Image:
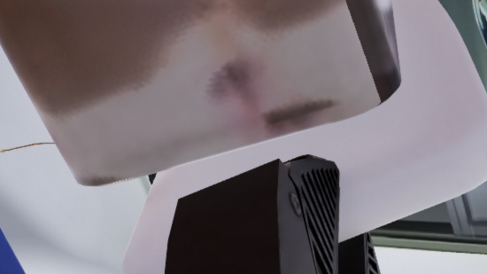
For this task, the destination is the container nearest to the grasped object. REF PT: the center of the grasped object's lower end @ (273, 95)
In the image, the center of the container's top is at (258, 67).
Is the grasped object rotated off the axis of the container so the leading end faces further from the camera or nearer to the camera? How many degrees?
0.4° nearer
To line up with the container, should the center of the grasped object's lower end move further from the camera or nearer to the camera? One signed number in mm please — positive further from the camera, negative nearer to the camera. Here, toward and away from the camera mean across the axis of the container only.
7.1
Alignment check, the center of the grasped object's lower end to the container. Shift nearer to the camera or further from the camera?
Further
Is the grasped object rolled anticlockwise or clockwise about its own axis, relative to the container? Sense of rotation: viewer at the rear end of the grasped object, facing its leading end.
Clockwise
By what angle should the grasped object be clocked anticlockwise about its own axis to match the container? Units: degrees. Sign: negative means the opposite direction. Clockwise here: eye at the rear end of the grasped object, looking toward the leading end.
2.6
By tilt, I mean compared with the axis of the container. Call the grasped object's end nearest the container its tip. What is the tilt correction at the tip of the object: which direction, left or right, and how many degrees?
Right, 8.0°
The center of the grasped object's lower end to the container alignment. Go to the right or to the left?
Left
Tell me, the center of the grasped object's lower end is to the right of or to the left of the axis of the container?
Right
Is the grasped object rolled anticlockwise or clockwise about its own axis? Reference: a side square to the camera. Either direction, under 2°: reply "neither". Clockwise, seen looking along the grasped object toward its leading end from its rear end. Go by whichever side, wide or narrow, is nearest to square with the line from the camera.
Anticlockwise
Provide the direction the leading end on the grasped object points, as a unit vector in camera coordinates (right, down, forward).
[-0.46, -0.79, -0.41]
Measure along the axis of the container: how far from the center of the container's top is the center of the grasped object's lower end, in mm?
10.1 mm
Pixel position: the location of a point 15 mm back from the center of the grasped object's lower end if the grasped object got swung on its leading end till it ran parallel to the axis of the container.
(286, 131)
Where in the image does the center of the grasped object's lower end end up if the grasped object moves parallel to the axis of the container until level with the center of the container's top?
(264, 70)
